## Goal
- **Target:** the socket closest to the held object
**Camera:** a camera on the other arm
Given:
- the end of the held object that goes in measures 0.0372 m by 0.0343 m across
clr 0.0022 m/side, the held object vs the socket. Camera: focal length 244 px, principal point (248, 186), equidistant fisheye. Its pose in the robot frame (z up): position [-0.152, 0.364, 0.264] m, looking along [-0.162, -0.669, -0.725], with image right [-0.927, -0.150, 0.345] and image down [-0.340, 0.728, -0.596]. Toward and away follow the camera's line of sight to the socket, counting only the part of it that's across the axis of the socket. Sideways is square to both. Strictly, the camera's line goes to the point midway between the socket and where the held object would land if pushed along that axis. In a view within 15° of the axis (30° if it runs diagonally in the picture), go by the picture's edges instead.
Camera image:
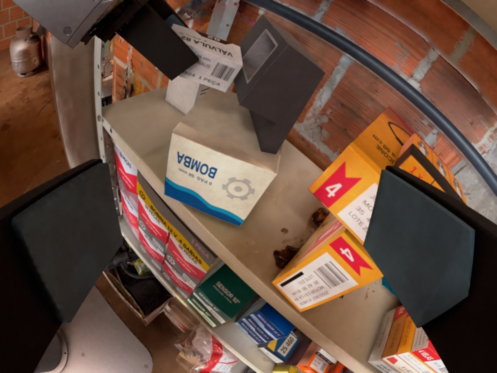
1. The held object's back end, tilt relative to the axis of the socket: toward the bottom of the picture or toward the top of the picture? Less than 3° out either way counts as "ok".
Down
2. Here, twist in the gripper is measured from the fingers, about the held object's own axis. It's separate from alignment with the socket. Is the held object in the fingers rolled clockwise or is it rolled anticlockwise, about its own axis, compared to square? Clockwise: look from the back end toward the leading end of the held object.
Clockwise
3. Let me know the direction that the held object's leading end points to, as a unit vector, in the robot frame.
[-0.93, -0.33, -0.17]
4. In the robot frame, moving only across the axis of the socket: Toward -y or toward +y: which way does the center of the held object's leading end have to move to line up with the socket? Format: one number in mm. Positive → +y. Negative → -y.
6.6
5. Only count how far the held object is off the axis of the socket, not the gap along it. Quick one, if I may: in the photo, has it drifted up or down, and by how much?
Down, 23.5 mm
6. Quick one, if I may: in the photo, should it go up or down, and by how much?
Up, 23.5 mm
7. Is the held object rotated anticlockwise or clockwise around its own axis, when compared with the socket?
Clockwise
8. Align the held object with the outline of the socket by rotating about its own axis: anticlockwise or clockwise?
Anticlockwise
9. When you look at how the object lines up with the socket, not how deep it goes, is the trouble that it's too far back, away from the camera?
Yes
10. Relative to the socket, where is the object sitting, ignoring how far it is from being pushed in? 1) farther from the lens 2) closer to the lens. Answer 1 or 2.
1
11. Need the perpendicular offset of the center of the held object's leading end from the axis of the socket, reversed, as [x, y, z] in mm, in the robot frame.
[-10.0, 6.6, 26.3]
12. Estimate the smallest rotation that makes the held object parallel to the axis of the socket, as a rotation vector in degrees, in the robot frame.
[2, -5, 0]
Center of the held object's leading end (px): (232, 69)
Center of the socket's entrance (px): (257, 54)
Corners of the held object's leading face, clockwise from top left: (240, 46), (243, 66), (225, 93), (224, 71)
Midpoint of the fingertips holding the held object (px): (185, 57)
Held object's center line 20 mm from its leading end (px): (214, 61)
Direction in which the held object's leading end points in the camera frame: [0.85, 0.18, 0.50]
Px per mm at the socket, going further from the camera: 0.4
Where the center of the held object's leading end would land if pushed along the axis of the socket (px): (238, 72)
